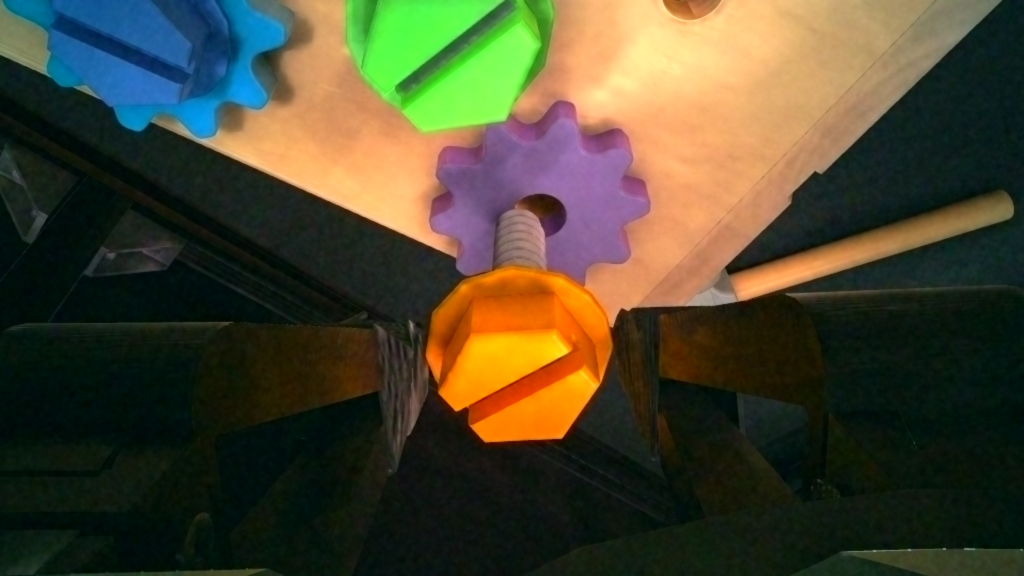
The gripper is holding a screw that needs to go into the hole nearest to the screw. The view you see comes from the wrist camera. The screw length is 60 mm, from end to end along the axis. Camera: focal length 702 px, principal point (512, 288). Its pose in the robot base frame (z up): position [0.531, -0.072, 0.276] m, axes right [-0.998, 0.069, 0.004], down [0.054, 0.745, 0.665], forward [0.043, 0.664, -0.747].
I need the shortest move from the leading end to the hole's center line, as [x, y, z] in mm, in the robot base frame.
[-5.1, 0.3, 0.0]

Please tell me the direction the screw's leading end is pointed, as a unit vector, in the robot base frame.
[-0.01, 0.18, -0.98]

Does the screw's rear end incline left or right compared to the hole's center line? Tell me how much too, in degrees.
1° left

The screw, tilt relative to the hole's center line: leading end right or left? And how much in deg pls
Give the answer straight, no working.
1° right

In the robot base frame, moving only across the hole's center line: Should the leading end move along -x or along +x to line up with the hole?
-x

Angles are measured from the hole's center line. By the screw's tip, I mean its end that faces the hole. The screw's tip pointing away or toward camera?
away

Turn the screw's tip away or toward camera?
toward

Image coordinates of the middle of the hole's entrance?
(539, 217)

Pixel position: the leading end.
(518, 227)

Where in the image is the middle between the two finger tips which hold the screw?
(520, 336)

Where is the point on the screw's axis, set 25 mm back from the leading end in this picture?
(517, 281)

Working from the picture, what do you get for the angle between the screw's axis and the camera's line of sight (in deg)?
27

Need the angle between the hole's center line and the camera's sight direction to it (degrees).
36

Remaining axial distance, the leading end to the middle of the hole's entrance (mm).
4.3 mm

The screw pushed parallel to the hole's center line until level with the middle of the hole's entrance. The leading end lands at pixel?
(518, 217)

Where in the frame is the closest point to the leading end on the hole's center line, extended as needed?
(539, 227)

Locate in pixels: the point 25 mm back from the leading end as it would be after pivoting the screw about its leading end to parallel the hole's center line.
(519, 298)
